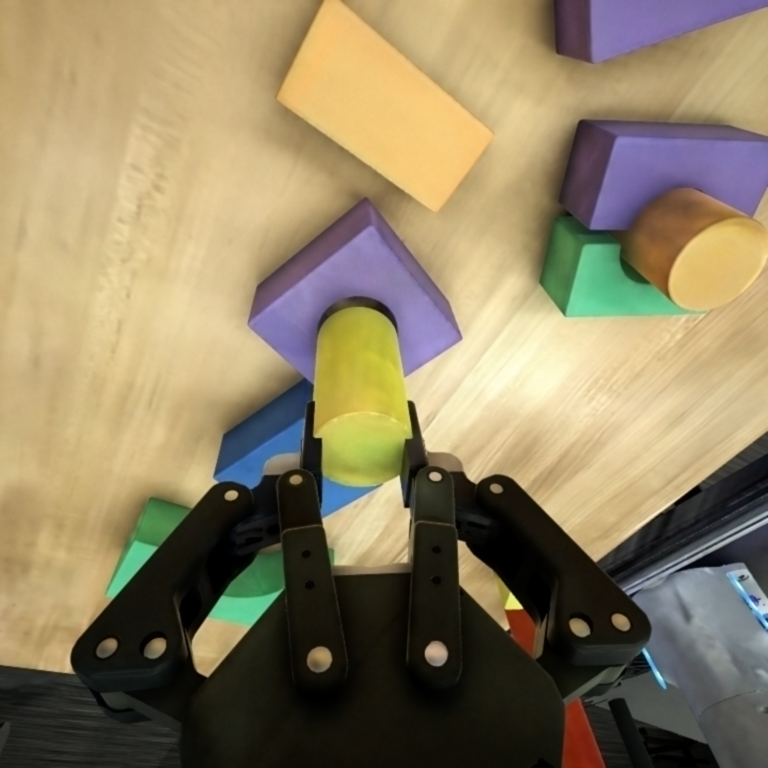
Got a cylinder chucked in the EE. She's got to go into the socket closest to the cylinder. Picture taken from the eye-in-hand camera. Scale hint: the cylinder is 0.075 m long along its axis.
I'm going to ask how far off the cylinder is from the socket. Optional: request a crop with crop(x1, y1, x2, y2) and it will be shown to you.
crop(250, 280, 490, 520)
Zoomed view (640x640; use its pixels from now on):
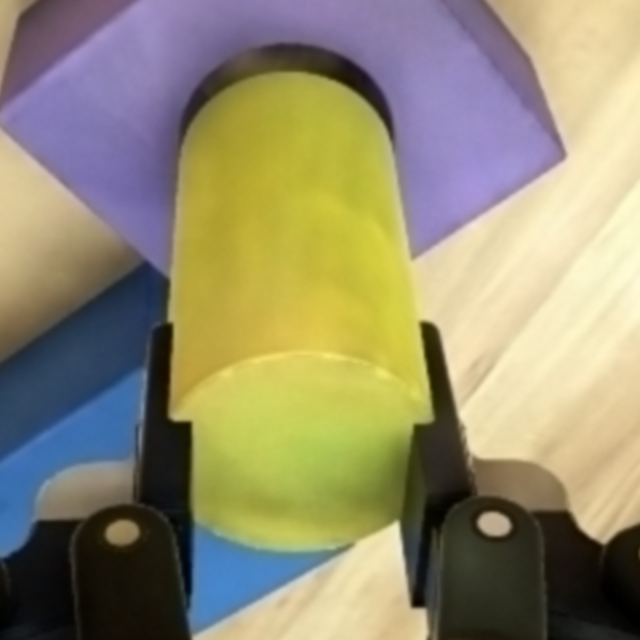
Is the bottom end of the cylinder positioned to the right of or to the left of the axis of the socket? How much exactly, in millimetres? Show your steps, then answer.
Leading end at (286, 163), socket at (287, 140)
Gap along the axis ≈ 5.0 mm
Pushed straight in, it lands at (285, 148)
Its miss has a component of 1.9 px left
Scale that way ≈ 5.46 px/mm
Offset = 1.9 / 5.46 = 0.3 mm
So: left, 0.3 mm
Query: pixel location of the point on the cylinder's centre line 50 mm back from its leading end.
(294, 343)
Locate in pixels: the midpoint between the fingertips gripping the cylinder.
(293, 372)
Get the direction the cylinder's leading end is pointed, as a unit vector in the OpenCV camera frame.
[-0.07, -0.61, 0.79]
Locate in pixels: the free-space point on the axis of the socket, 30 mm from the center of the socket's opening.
(294, 236)
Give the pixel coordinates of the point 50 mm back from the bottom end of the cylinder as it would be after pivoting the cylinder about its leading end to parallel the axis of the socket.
(299, 342)
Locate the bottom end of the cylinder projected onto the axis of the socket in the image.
(288, 155)
